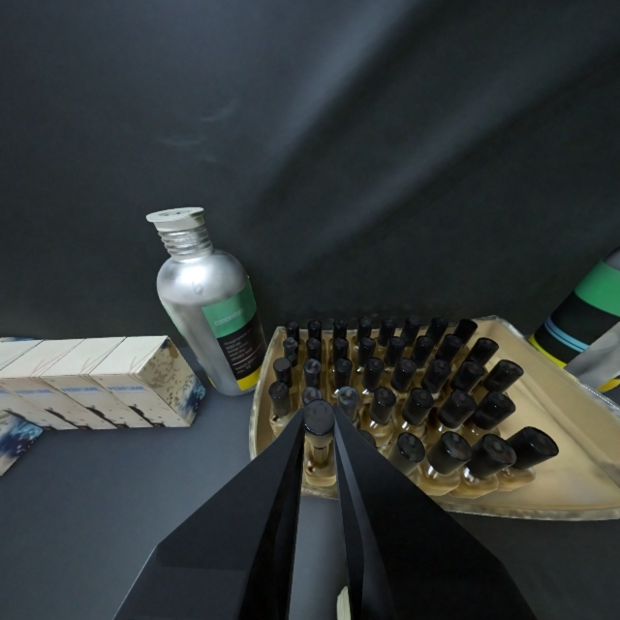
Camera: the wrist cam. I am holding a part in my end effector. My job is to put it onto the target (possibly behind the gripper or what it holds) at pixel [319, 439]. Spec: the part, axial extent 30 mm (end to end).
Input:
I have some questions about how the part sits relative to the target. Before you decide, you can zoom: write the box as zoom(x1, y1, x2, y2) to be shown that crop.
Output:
zoom(270, 390, 380, 500)
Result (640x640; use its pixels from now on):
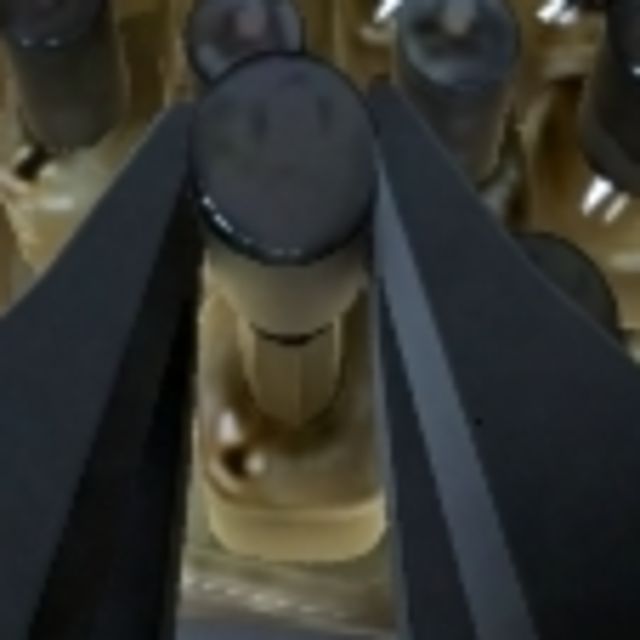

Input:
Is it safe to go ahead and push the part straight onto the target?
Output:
Not yet. Tilt the part's back end 8° to the far side, pivoting on its lower end. Shift the part 2.6 mm to the far side. Then guide it straight on.
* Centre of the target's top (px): (289, 284)
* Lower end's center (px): (288, 240)
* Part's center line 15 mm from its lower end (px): (286, 198)
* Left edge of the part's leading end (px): (207, 242)
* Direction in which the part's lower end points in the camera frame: [0.05, 0.70, 0.71]
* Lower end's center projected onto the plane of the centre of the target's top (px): (291, 312)
